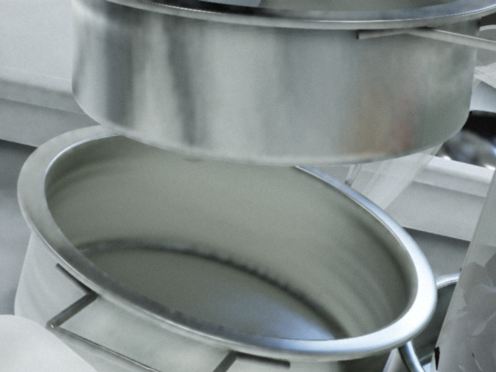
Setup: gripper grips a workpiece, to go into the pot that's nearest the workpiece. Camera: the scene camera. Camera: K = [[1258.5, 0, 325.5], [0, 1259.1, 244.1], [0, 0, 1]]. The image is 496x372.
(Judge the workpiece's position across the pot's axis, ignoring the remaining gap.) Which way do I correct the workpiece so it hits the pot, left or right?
right

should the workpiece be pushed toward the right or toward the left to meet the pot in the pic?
toward the right

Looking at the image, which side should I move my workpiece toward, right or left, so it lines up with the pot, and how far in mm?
Right, 1 mm

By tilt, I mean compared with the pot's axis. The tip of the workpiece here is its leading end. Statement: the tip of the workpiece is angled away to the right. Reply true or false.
true

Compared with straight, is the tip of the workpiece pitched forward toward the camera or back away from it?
The tip is pitched forward toward the camera.

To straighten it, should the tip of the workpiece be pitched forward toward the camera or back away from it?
The tip should be pitched back away from the camera.
